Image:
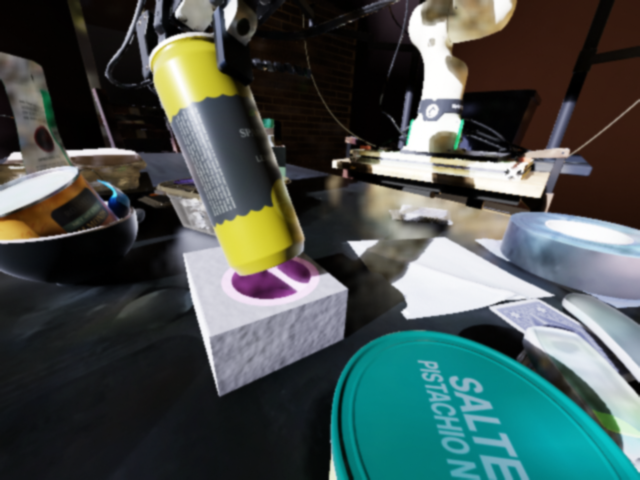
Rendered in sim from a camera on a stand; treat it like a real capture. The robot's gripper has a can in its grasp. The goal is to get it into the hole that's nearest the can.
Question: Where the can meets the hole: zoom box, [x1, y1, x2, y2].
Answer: [160, 0, 540, 380]
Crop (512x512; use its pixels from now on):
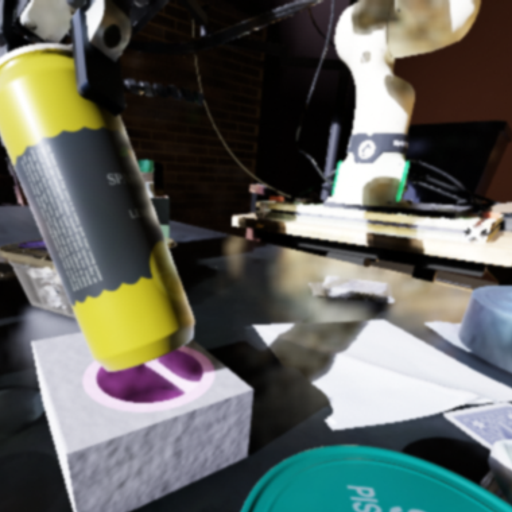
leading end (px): (150, 353)
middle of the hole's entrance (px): (150, 371)
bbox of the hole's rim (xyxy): [96, 347, 203, 403]
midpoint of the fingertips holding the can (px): (65, 145)
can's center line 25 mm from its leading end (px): (134, 310)
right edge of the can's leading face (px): (193, 336)
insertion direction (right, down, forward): [-0.04, 0.92, 0.40]
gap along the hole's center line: 12.1 mm
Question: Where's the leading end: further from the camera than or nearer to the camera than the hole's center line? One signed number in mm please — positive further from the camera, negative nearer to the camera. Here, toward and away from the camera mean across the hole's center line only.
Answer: -0.6
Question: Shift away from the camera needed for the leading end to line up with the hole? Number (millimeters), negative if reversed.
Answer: 0.6
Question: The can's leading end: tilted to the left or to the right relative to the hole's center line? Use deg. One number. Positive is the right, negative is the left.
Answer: 18
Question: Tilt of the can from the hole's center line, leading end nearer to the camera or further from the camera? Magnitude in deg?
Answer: 19 deg nearer
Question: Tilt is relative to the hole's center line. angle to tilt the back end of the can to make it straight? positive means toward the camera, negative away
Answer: +19°
